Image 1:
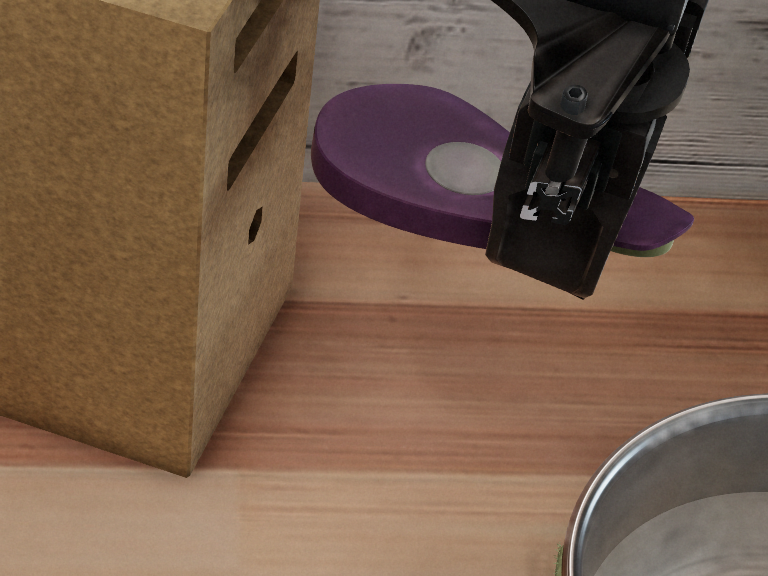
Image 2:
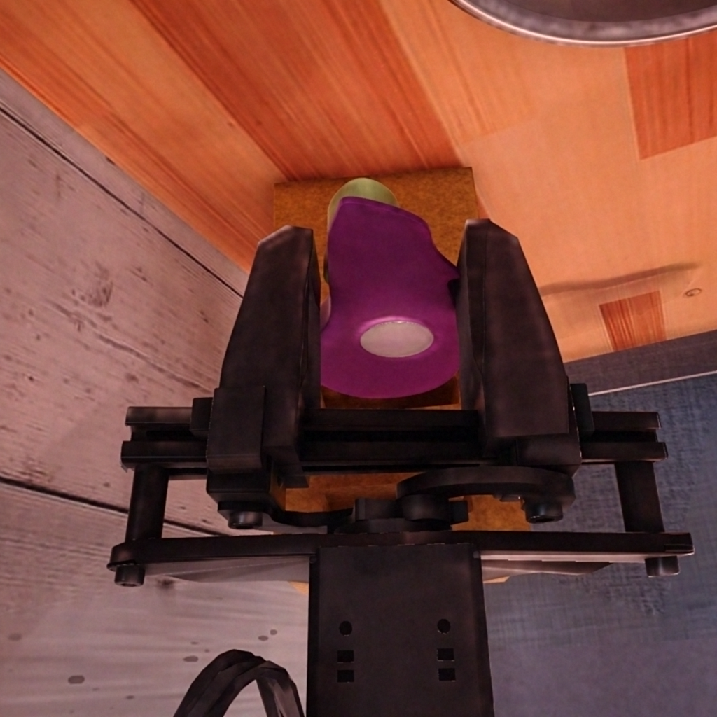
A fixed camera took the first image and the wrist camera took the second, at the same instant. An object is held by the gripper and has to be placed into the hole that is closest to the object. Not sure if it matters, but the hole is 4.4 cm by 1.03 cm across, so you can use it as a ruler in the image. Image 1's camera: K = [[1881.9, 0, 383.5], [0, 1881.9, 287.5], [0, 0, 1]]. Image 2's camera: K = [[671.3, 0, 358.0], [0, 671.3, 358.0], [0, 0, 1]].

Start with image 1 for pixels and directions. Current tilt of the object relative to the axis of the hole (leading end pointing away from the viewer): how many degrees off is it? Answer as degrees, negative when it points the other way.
-1
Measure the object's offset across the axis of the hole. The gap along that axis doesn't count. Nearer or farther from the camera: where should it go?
farther
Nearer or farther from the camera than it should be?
nearer
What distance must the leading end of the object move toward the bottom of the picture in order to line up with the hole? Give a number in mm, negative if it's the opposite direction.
+2.2
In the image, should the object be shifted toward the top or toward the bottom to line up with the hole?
Toward the bottom
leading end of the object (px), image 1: (316, 125)
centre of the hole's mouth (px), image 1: (263, 119)
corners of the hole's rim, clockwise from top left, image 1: (298, 47), (295, 82), (226, 194), (228, 160)
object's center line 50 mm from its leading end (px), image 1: (525, 188)
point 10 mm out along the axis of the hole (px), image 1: (303, 131)
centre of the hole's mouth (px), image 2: (388, 394)
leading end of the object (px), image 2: (385, 385)
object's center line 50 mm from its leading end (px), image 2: (376, 297)
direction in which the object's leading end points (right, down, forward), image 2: [0.08, 0.44, 0.89]
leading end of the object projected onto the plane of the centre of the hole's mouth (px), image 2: (386, 401)
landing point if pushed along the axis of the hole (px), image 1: (265, 109)
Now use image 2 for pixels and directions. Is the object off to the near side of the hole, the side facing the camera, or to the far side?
near
